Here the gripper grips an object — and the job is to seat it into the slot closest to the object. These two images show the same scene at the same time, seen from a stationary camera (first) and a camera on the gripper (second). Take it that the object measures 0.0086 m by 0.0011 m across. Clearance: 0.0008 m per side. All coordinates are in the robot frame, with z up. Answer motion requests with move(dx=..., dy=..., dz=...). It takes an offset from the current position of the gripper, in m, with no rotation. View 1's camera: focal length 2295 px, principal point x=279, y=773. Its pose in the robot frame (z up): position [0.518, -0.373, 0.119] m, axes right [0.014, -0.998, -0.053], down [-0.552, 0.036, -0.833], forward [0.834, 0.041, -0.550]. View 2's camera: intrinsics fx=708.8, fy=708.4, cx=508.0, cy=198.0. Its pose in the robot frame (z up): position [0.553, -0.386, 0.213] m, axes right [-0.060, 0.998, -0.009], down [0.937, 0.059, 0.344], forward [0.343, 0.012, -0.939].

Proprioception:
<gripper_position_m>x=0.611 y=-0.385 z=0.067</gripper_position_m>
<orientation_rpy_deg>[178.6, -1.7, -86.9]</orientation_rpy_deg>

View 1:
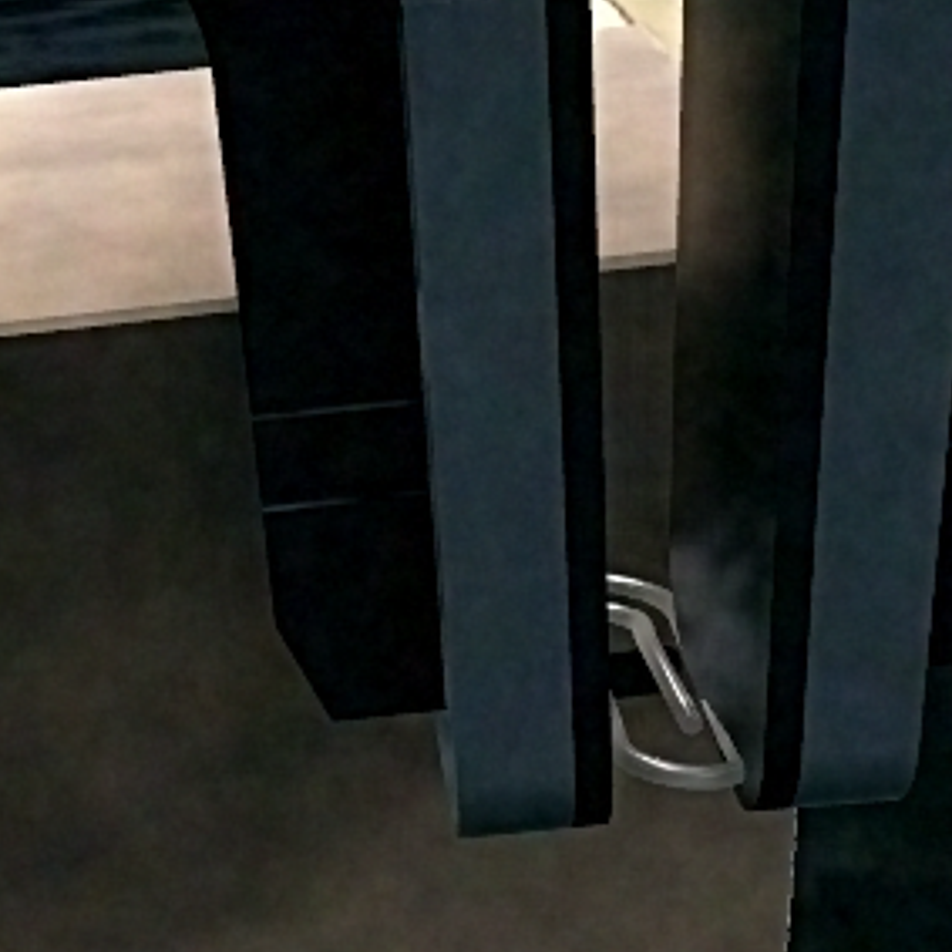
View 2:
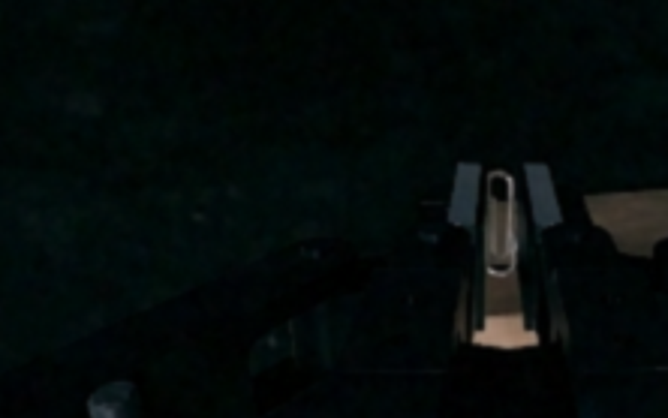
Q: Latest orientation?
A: [178.6, -1.7, -86.9]
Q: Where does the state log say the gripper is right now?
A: x=0.611 y=-0.385 z=0.067
